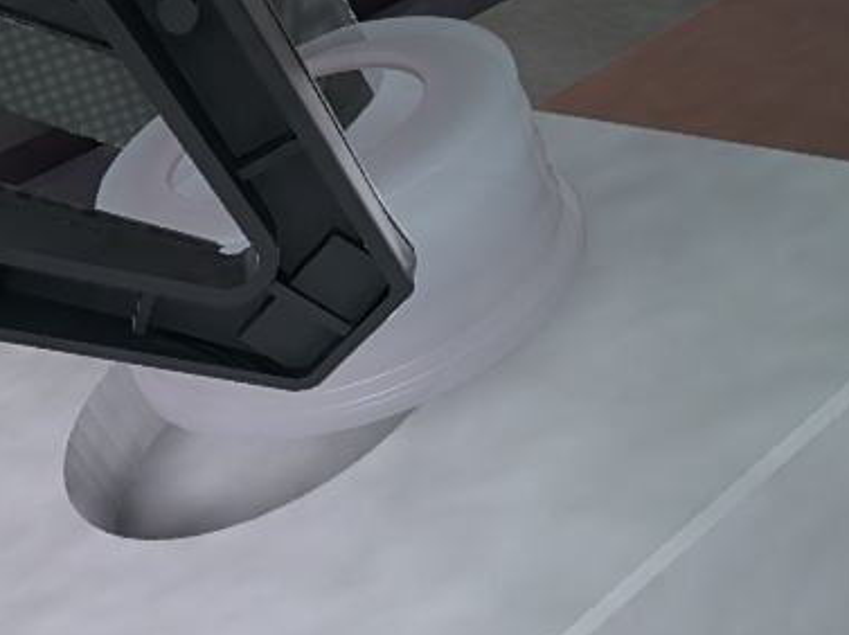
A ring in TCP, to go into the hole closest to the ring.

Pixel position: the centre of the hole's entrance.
[254, 373]

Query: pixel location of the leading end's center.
[347, 294]

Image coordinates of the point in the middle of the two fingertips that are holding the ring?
[337, 193]

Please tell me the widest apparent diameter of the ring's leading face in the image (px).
474

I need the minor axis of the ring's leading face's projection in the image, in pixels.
234

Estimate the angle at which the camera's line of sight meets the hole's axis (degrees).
59.6

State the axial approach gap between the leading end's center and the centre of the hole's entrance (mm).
4.9

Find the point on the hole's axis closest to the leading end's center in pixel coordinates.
[232, 338]

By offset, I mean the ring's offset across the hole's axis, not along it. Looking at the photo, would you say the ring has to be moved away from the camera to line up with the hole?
Yes

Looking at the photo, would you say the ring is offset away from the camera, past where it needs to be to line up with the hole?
No

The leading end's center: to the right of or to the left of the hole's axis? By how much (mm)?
11.7 mm right

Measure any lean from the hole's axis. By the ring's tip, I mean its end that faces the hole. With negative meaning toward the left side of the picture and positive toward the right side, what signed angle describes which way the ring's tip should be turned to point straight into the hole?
+8.4°

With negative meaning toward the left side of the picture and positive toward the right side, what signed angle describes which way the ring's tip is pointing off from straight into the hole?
-8.4°

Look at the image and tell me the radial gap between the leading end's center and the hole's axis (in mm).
12.6
